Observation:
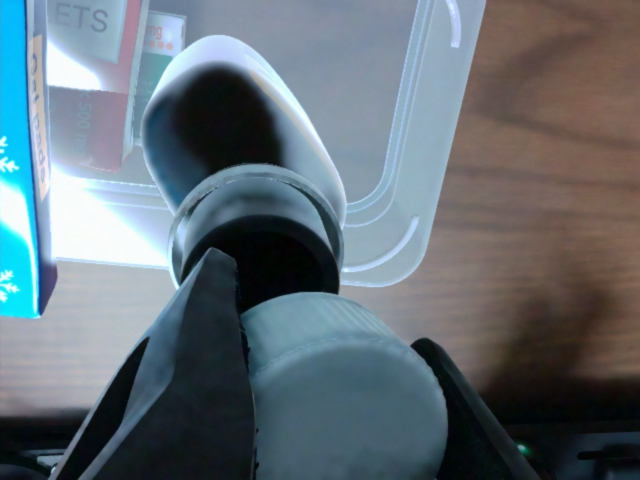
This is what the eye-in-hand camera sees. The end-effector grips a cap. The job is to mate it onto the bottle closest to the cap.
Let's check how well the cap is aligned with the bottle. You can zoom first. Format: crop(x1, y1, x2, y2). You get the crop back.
crop(80, 90, 470, 480)
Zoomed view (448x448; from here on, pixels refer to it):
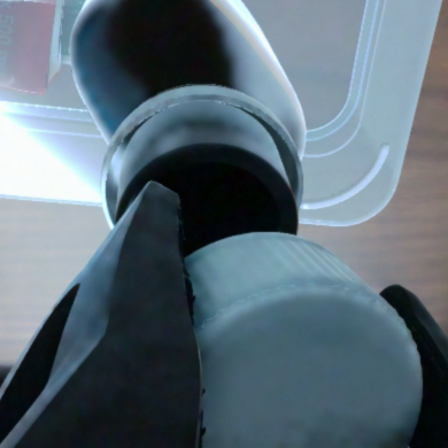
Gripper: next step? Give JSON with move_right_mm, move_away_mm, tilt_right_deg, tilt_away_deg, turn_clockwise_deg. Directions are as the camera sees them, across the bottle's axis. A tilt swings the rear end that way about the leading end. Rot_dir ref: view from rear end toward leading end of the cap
{"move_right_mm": -2.9, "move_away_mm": -6.5, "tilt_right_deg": -13, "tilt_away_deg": 6, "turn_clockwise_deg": 0}
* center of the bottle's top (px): (208, 230)
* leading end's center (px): (250, 357)
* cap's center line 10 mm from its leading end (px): (281, 402)
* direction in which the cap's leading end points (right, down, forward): [-0.34, -0.25, 0.91]
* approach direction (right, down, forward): [-0.13, -0.40, 0.91]
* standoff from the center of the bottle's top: 20.3 mm
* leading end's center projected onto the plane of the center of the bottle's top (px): (235, 268)
